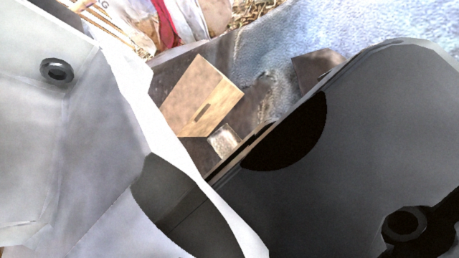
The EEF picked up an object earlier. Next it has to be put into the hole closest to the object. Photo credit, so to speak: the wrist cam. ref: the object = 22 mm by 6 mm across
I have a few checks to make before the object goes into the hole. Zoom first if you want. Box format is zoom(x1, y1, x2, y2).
zoom(130, 70, 230, 170)
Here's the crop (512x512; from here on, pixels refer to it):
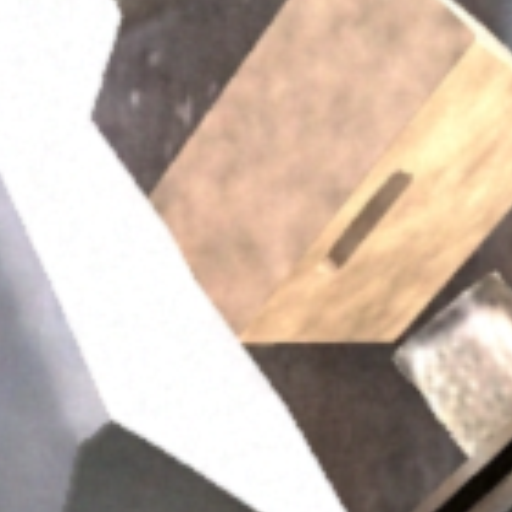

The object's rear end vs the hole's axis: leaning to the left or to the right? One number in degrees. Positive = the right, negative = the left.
-1.3

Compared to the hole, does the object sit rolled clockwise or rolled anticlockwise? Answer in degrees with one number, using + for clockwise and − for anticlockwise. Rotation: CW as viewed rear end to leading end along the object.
+19.8

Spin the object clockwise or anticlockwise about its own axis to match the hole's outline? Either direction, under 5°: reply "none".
anticlockwise

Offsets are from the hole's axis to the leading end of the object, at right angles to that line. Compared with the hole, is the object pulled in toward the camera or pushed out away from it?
Pushed out

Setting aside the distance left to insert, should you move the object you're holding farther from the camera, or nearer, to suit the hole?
Nearer
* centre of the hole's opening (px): (364, 223)
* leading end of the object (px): (445, 316)
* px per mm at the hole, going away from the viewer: 2.9
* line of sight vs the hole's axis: 60.6°
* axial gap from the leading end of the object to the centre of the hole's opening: 21.5 mm
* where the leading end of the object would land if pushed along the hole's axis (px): (369, 229)
